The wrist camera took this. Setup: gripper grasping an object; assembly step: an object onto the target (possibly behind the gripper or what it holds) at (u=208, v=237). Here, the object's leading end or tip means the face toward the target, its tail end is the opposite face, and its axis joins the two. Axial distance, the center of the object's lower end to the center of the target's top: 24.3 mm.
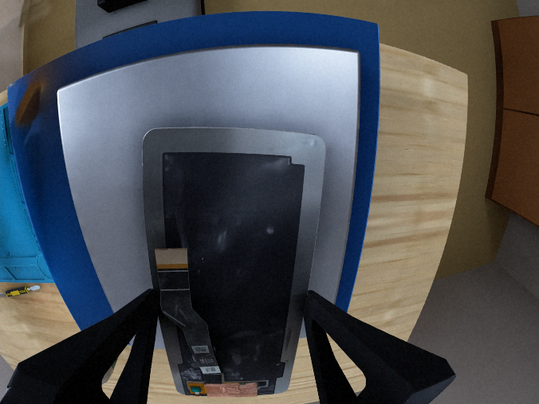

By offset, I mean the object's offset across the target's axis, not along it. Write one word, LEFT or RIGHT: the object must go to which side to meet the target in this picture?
LEFT
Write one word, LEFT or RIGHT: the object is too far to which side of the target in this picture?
RIGHT
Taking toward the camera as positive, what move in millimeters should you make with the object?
21.8 mm
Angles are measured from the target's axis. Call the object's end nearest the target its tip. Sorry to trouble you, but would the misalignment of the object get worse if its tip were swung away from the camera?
Yes
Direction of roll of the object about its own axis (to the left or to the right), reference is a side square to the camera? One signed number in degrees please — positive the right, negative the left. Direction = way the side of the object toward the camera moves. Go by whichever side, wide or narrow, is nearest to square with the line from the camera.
1
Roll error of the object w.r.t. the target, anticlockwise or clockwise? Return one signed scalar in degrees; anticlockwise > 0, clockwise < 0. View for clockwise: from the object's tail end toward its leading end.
-5
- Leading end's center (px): (231, 303)
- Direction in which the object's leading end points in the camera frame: [-0.12, -0.32, 0.94]
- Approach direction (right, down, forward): [-0.10, -0.44, 0.89]
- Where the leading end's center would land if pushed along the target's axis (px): (231, 274)
